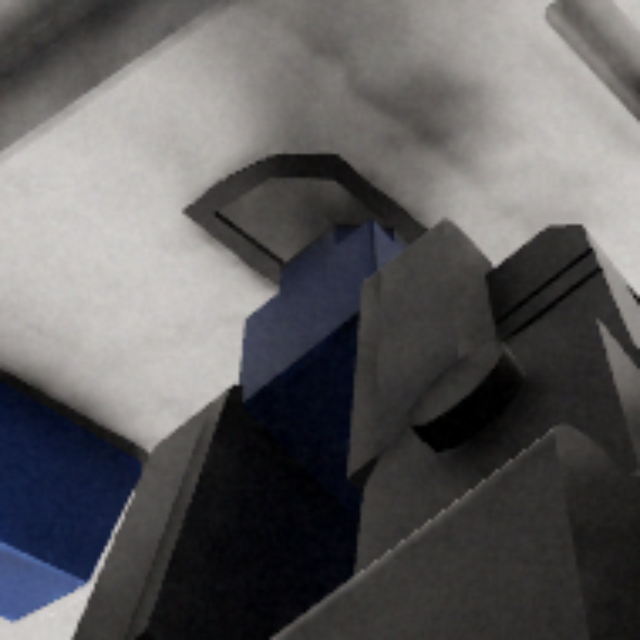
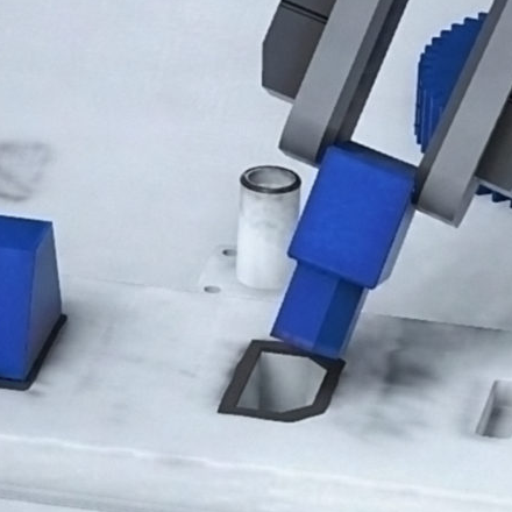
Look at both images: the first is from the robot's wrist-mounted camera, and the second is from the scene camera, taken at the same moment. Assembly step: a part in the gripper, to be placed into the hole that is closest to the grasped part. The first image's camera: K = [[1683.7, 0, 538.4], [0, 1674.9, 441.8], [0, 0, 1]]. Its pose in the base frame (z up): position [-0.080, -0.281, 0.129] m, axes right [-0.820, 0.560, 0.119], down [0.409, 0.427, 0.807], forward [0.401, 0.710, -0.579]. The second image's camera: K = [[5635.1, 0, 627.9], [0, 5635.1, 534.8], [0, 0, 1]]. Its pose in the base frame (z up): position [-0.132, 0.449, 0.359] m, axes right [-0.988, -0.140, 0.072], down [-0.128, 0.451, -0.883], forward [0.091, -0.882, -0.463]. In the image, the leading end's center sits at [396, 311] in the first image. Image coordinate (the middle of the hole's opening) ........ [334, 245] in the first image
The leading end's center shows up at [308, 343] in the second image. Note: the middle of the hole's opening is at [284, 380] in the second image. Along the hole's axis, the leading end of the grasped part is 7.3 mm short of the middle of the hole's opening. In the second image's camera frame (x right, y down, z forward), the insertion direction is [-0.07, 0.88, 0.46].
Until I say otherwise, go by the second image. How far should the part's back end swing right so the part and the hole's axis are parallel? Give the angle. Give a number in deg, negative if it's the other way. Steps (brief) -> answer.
Leading end at [308, 343]
20 mm back along its center line: [364, 199]
If it were straight, that would be at [316, 202]
The difference has a component of 48.7 px right
At about 7.83 px/mm, that's 48.7 / 7.83 = 6.2 mm
Its back end leans asin(6.2 / 20) = 18° that way, so its leading end points left
Answer: -18
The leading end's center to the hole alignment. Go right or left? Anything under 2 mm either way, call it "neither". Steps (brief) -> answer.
Leading end at [308, 343], hole at [284, 380]
Gap along the axis ≈ 7.3 mm
Pushed straight in, it lands at [306, 393]
Its miss has a component of 22.8 px right
Scale that way ≈ 7.72 px/mm
Offset = 22.8 / 7.72 = 3.0 mm
Answer: Left
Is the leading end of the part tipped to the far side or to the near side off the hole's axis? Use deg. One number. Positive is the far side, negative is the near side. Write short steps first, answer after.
If it were straight, the part would be seen about 64° from end-on
It's seen about 84° from end-on
Its back end leans 84 - 64 = 20° to the far side, so its leading end points to the near side
Answer: -20
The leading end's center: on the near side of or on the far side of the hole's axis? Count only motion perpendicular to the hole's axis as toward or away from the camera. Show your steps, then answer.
The second image: leading end at [308, 343], hole at [284, 380]
The first image: leading end at [396, 311], hole at [334, 245]
Let g be the gap along the axis, d the offset away from the second image's camera, and s the offset to the right in the second image
s ≈ 3.0 mm
In the second image it looks 5.0 mm out along the axis: 0.9 g + 0.44 d = 5.0
In the first image it looks 5.5 mm out along the axis: 0.73 g - 0.46 d - 0.5 s = 5.5
Solving: g = 7.3 mm, d = -3.6 mm
Answer: Near side
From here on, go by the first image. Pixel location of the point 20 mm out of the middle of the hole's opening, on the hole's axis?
[347, 441]
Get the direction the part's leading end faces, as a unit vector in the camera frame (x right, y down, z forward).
[-0.11, -0.47, 0.88]
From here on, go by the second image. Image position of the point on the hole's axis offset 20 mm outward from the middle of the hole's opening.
[291, 241]
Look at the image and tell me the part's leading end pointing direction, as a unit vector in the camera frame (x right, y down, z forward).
[-0.37, 0.92, 0.12]
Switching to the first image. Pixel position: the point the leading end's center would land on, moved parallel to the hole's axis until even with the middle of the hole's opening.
[389, 243]
